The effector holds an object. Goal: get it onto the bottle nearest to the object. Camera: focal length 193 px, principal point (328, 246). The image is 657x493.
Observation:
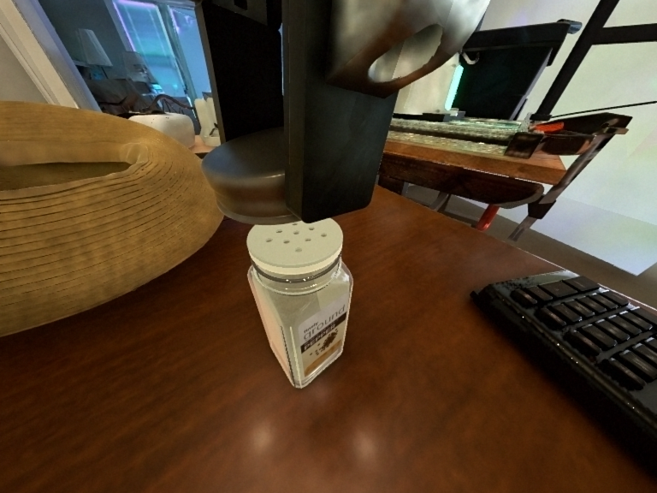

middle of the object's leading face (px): (288, 183)
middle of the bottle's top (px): (296, 232)
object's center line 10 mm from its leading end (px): (280, 151)
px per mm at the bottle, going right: 2.4
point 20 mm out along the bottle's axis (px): (291, 186)
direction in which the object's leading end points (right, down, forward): [0.09, 0.70, 0.70]

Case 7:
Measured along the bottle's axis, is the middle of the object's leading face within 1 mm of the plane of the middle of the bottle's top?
no
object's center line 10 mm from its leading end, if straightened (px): (285, 150)
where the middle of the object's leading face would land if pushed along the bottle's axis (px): (294, 239)
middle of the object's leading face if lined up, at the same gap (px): (291, 178)

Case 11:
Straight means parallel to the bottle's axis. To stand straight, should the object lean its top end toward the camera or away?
away

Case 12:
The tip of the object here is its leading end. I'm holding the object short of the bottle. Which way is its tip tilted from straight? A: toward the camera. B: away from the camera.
B

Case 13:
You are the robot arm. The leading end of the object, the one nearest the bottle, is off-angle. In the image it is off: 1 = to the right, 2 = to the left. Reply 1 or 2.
1

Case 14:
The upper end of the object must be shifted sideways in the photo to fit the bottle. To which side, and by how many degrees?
Right, 8°

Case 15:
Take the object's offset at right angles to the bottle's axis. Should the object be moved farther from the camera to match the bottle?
Yes

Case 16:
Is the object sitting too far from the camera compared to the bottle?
No
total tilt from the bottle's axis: 10 degrees
